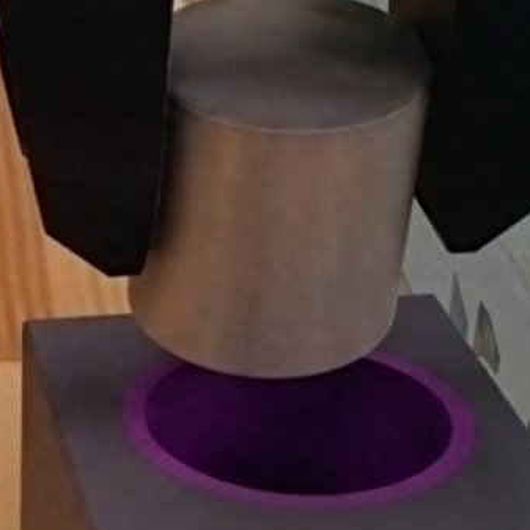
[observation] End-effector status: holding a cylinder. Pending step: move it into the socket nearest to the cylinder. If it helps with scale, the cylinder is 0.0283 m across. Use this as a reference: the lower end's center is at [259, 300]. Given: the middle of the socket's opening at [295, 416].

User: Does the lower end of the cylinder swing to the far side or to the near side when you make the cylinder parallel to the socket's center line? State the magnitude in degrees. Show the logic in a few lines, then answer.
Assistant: If it were straight, the cylinder would be seen about 64° from end-on
It's seen about 55° from end-on
Its top leans 64 - 55 = 9° to the near side, so its lower end points to the far side
Answer: 9° to the near side

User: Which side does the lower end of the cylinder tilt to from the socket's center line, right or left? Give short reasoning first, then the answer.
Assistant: Lower end at [259, 300]
30 mm back along its center line: [286, 56]
If it were straight, that would be at [277, 36]
The difference has a component of 10.7 px right
At about 10.18 px/mm, that's 10.7 / 10.18 = 1.1 mm
Its top leans asin(1.1 / 30) = 2° that way, so its lower end points left
Answer: Left

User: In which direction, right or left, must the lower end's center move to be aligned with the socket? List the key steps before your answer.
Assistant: Lower end at [259, 300], socket at [295, 416]
Gap along the axis ≈ 10.8 mm
Pushed straight in, it lands at [253, 388]
Its miss has a component of 44.1 px left
Scale that way ≈ 9.38 px/mm
Offset = 44.1 / 9.38 = 4.7 mm
Answer: Right

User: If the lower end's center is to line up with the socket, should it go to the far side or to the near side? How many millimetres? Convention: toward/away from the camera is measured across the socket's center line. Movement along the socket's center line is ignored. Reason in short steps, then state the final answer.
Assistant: Lower end at [259, 300], socket at [295, 416]
Gap along the axis ≈ 10.8 mm
Pushed straight in, it lands at [253, 388]
Its miss has a component of 25.4 px to the far side
Scale that way ≈ 4.43 px/mm
Offset = 25.4 / 4.43 = 5.7 mm
Answer: 5.7 mm to the near side
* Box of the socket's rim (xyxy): [144, 346, 452, 494]
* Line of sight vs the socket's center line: 61°
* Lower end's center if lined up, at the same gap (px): [302, 327]
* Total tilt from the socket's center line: 9°
